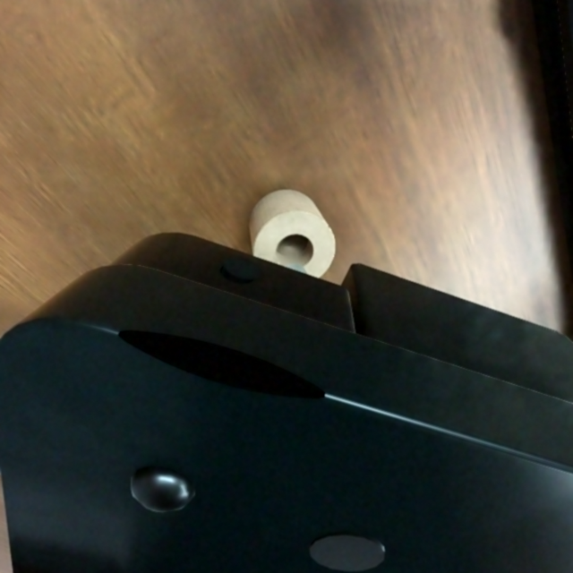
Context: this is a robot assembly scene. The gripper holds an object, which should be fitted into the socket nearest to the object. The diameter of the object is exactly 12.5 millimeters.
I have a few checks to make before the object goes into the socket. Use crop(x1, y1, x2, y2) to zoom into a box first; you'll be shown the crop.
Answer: crop(220, 190, 340, 310)
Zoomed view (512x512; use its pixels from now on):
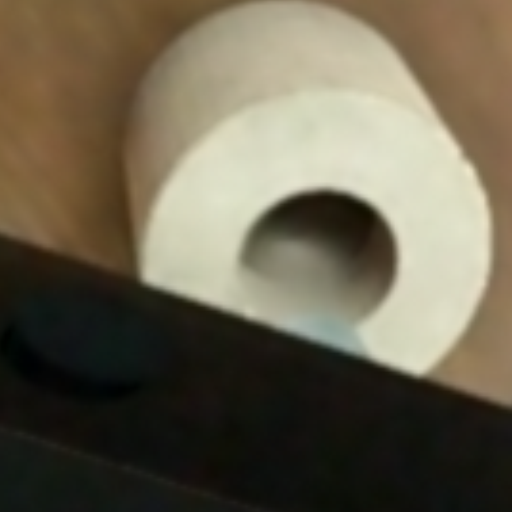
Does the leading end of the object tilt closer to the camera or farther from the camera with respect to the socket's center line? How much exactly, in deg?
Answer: closer, 4°
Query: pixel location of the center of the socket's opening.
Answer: [318, 265]
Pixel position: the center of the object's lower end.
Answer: [304, 369]
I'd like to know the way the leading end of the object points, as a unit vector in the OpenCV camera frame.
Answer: [-0.23, -0.53, 0.81]
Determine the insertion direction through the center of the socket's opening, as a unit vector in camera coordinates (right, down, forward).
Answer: [-0.13, -0.51, 0.85]
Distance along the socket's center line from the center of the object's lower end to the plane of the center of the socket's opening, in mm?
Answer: 7.7 mm
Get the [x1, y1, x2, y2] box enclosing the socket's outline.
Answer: [236, 188, 399, 338]
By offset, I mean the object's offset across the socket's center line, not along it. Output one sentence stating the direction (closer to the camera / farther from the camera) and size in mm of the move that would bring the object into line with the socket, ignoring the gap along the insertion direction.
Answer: Move it 6.2 mm closer to the camera.
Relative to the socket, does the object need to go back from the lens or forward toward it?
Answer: Forward toward the lens, 6.2 mm.
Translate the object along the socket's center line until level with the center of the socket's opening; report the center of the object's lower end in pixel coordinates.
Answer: [293, 332]
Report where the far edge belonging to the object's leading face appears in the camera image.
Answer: [321, 419]
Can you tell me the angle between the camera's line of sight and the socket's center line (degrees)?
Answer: 27°
